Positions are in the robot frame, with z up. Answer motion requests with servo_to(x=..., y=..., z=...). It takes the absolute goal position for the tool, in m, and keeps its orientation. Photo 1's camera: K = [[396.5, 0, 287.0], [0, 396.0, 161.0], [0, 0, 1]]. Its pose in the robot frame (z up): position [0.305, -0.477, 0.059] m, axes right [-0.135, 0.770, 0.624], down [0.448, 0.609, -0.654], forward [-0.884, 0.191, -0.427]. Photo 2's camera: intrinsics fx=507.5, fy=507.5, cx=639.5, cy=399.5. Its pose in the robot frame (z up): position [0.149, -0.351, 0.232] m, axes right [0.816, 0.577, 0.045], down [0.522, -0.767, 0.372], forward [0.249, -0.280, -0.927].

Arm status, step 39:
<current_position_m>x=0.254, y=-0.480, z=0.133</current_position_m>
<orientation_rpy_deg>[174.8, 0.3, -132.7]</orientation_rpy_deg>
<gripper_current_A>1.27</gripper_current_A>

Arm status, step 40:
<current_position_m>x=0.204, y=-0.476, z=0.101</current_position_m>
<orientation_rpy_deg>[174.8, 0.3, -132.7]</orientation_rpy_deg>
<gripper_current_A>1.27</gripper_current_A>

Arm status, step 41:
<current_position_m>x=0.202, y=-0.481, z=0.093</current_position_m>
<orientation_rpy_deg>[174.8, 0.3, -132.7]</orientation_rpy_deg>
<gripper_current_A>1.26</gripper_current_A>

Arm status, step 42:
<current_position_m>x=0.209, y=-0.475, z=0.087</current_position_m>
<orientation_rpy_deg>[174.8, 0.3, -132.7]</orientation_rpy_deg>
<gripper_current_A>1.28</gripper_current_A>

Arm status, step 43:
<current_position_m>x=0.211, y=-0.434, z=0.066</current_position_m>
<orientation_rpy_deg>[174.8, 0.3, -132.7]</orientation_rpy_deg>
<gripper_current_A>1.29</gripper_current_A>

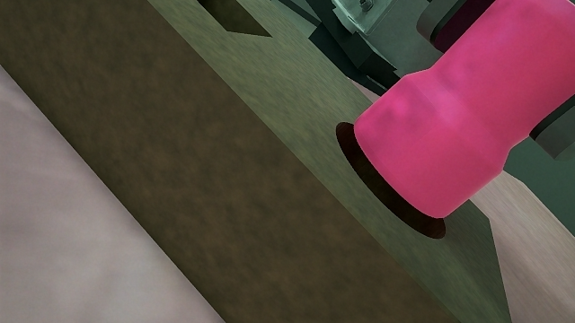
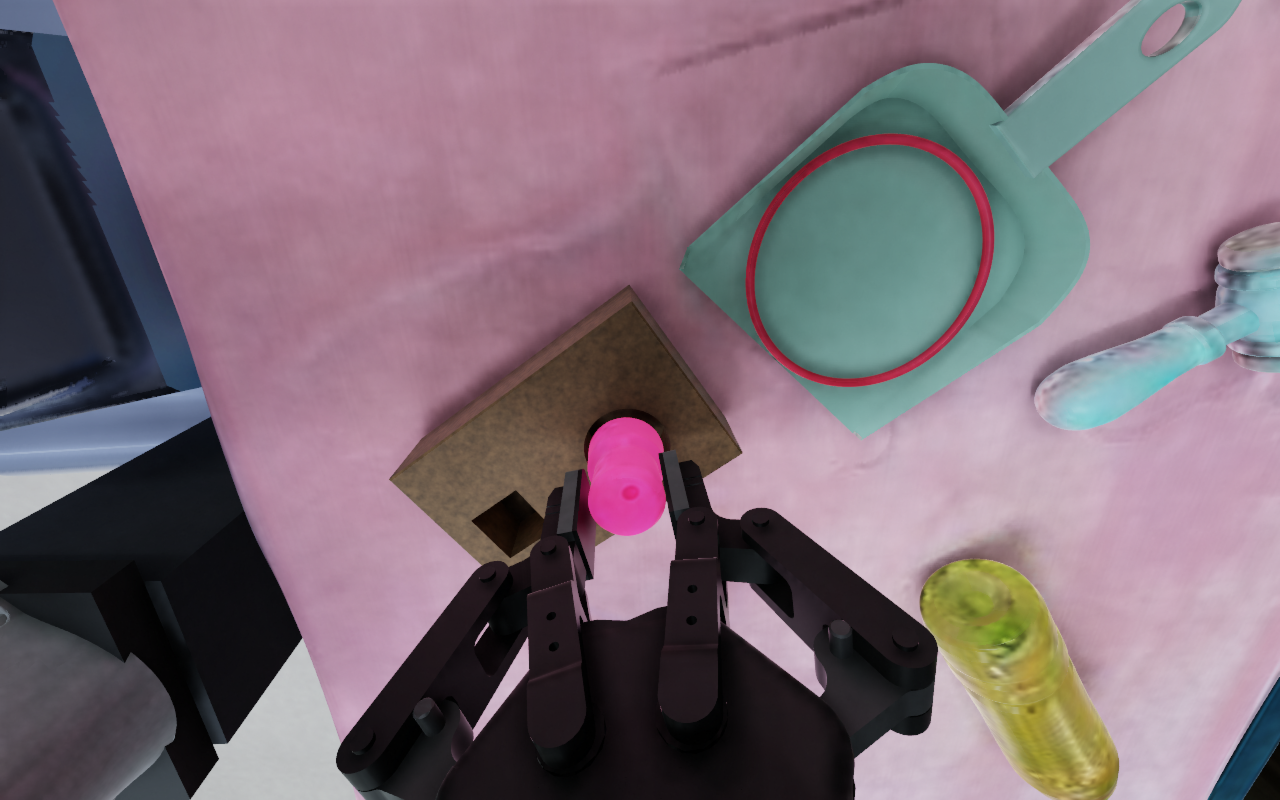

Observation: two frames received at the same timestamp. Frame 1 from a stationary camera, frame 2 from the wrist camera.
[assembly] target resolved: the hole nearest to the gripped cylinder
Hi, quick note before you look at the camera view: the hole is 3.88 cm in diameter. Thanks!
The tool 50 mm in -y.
servo_to(x=0.211, y=-0.484, z=0.066)

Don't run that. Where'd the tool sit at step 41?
x=0.202, y=-0.481, z=0.093

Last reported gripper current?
1.29 A

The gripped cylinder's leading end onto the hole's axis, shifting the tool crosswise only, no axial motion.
servo_to(x=0.211, y=-0.434, z=0.066)
